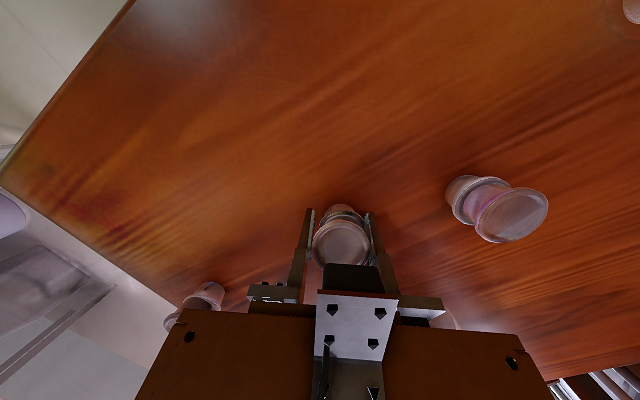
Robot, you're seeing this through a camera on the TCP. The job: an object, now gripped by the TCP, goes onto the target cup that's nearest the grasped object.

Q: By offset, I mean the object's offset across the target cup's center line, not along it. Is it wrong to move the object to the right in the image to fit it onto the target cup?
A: No

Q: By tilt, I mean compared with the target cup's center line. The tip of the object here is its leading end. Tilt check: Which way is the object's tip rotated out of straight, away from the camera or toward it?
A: The tip is rotated 15° away from the camera.

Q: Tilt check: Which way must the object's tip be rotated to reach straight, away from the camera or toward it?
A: The tip must be rotated 15° toward the camera.

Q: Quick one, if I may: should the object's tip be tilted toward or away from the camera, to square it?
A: Toward
